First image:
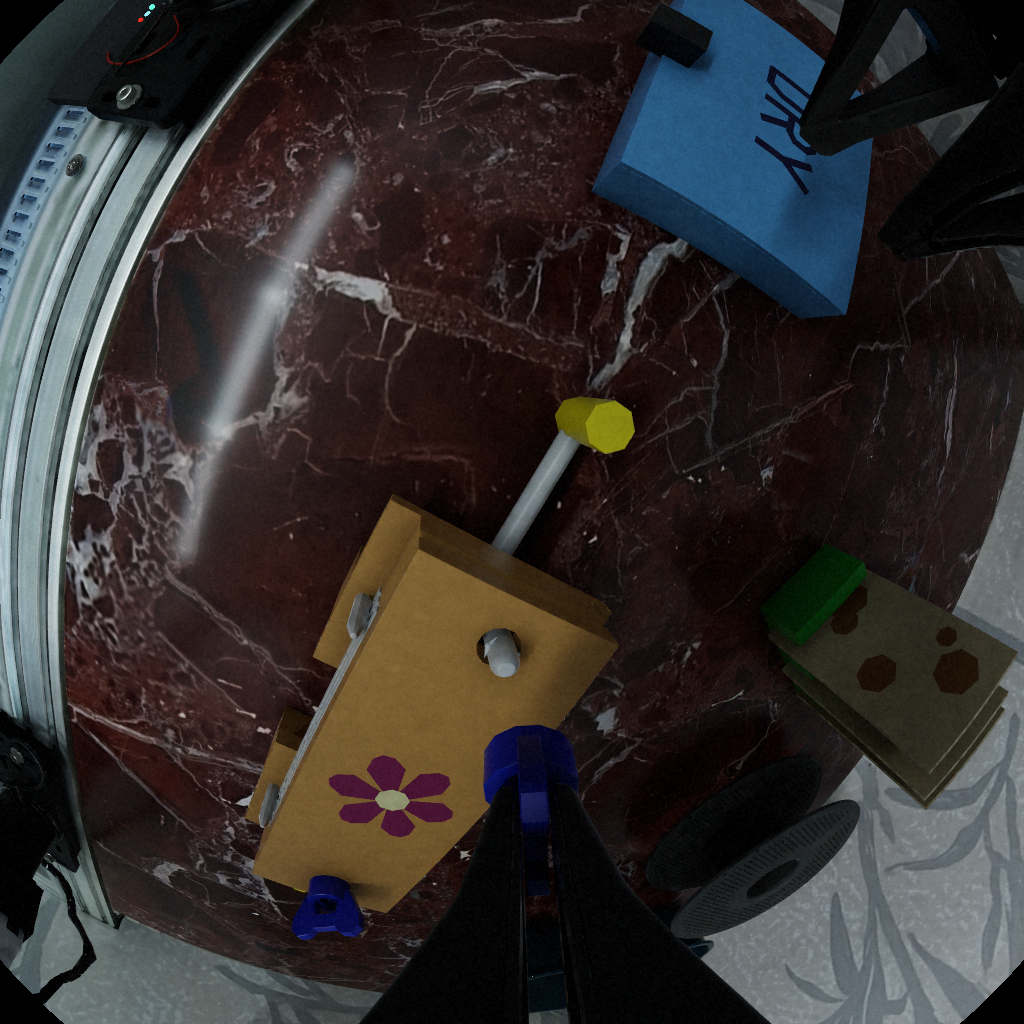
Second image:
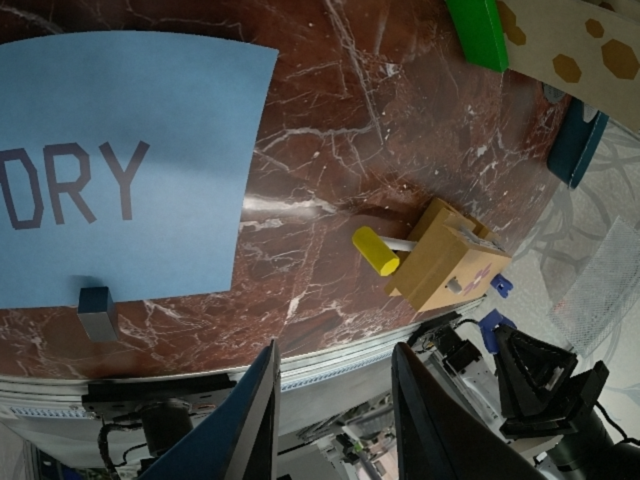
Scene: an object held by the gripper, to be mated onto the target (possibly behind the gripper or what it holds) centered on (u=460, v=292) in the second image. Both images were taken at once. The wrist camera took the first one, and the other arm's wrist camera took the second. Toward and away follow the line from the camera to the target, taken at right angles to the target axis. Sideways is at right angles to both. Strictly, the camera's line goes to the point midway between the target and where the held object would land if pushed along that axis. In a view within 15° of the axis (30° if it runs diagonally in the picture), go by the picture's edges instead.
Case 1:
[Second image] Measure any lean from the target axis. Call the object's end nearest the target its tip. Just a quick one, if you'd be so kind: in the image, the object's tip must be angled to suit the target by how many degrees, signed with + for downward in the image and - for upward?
+5°
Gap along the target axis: 32 mm
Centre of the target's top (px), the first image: (506, 670)
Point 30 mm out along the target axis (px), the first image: (527, 737)
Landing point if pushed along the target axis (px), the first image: (507, 680)

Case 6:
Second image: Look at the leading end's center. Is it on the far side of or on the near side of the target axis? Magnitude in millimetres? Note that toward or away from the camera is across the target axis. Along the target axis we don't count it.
Far side, 3 mm

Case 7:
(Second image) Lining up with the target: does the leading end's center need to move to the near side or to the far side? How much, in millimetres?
Near side, 3 mm
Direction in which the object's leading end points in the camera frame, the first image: [-0.02, -0.28, 0.96]

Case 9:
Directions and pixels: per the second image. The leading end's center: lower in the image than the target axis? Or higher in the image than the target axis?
Higher
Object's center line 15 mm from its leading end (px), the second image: (495, 328)

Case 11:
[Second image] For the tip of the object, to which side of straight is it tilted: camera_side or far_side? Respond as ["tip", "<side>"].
["tip", "camera_side"]

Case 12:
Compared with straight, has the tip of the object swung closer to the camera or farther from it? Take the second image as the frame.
closer
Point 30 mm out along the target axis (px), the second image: (481, 316)
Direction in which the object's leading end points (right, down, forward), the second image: [-0.46, -0.71, 0.53]
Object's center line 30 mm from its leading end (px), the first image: (536, 856)
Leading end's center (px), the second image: (486, 315)
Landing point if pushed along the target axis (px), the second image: (462, 290)
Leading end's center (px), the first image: (528, 754)
